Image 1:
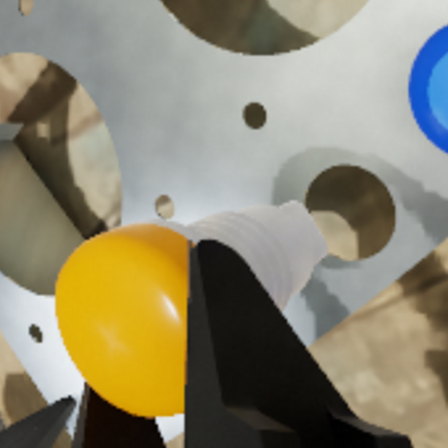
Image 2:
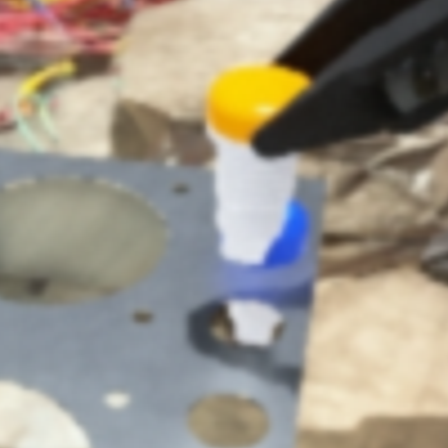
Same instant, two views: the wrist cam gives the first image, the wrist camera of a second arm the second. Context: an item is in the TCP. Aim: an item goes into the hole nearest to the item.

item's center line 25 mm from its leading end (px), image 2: (255, 172)
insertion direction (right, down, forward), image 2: [0.03, 0.75, 0.66]
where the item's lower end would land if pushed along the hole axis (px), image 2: (241, 321)
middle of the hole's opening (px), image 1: (348, 213)
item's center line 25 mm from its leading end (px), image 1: (218, 281)
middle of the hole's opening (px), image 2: (246, 323)
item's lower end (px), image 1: (290, 238)
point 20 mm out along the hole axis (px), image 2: (251, 267)
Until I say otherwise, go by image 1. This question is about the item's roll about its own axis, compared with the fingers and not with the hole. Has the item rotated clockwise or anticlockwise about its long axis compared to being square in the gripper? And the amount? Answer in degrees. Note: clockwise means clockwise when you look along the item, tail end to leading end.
14° clockwise
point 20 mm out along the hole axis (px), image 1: (307, 238)
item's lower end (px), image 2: (247, 250)
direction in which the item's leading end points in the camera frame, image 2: [0.02, 0.74, 0.67]
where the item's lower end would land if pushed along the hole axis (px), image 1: (345, 207)
